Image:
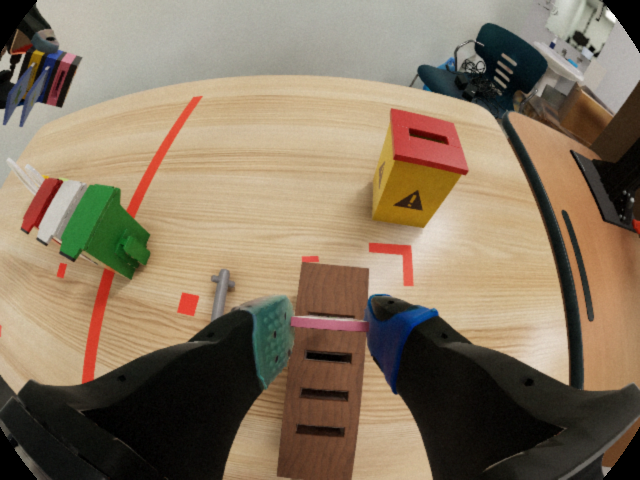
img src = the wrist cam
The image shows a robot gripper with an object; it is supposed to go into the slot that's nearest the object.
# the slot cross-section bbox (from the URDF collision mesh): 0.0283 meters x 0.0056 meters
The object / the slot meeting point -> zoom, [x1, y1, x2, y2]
[280, 230, 410, 360]
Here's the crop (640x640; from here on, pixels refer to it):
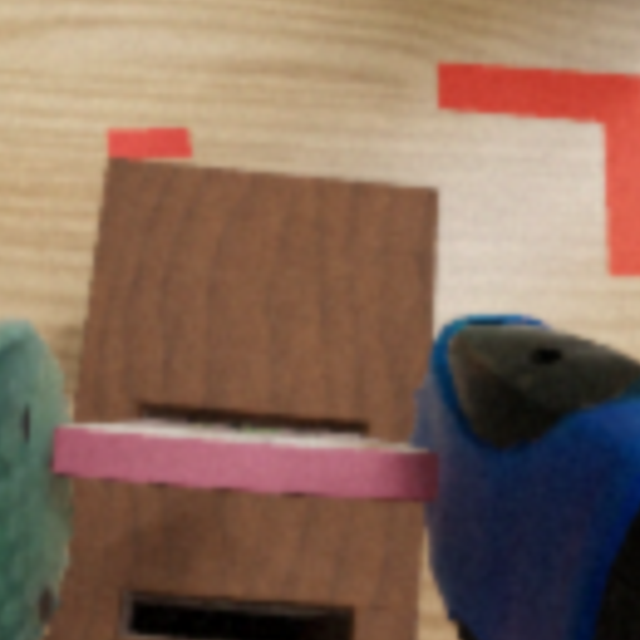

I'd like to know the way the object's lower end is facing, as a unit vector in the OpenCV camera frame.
[0.05, 0.28, 0.96]

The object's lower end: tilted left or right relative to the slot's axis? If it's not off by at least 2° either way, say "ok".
Right

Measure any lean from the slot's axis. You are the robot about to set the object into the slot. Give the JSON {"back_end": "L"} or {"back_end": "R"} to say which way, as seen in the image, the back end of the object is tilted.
{"back_end": "L"}

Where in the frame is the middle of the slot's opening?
(251, 439)

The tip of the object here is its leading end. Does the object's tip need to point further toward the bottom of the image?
Yes

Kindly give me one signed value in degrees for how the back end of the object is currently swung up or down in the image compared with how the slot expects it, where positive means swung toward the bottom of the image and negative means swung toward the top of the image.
+10°

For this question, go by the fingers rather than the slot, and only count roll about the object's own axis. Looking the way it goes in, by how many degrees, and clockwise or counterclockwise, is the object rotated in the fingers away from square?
It's rotated 6° clockwise away from square.

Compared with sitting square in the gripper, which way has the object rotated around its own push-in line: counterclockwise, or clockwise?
It has rotated clockwise, by 6 degrees.

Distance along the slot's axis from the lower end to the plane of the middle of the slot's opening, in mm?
Unclear when looking along the axis: probably 0 to 11 mm. A look from the side would help.

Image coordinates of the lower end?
(250, 439)

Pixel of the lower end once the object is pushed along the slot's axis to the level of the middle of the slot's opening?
(249, 441)

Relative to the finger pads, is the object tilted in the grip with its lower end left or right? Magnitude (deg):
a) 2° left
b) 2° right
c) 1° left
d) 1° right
a
